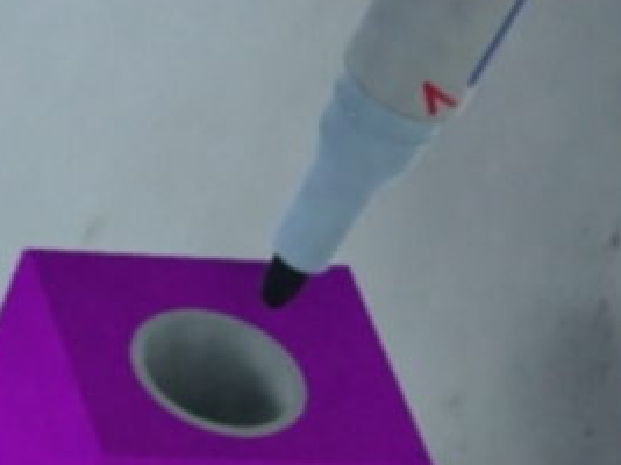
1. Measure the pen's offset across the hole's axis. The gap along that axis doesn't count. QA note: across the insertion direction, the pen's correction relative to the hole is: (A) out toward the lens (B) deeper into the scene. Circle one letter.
A

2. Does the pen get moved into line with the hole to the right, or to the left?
left

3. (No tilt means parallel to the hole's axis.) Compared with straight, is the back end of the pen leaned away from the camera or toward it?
Away from the camera

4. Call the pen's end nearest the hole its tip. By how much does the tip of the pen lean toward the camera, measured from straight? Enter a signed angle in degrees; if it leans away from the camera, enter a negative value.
2°

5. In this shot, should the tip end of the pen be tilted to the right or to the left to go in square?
It should be tilted to the right.

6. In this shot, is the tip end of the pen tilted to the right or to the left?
It's tilted to the left.

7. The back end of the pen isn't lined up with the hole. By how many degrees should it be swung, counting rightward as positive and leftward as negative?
-6°
